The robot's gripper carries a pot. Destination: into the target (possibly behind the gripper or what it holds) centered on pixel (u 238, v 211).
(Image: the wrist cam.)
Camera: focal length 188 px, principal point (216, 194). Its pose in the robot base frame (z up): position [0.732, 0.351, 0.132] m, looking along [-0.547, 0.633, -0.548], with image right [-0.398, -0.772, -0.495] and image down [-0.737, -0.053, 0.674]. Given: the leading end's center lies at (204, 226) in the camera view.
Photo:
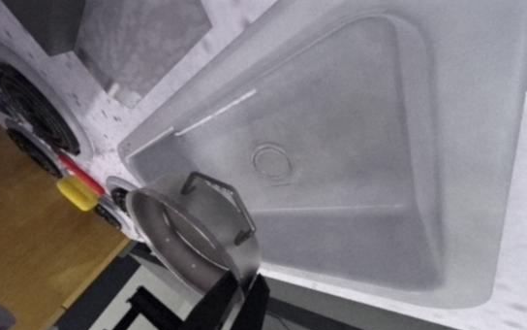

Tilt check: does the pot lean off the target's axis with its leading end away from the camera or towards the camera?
Away
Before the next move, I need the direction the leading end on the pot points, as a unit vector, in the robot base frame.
[-0.15, -0.07, -0.99]
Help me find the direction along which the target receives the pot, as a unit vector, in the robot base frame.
[0.00, 0.00, -1.00]
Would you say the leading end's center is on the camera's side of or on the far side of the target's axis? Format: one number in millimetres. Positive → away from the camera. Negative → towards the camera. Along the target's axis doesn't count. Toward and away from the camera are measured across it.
0
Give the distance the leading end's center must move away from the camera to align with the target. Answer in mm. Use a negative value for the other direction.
0
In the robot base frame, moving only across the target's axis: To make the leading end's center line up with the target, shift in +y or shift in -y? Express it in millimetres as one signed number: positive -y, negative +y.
11
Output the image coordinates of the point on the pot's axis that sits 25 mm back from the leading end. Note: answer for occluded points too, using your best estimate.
(180, 251)
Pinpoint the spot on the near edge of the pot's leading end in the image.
(222, 191)
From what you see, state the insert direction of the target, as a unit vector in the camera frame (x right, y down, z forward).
[0.50, -0.67, 0.55]
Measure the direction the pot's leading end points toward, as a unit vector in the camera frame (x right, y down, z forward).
[0.60, -0.55, 0.58]
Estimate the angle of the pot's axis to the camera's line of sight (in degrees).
64 deg
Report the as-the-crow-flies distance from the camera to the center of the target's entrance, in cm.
15.5 cm
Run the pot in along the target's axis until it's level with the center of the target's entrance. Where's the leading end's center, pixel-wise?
(222, 200)
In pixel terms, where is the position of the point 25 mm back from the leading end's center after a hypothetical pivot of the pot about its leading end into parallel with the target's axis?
(184, 255)
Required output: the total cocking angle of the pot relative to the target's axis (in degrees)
9 deg
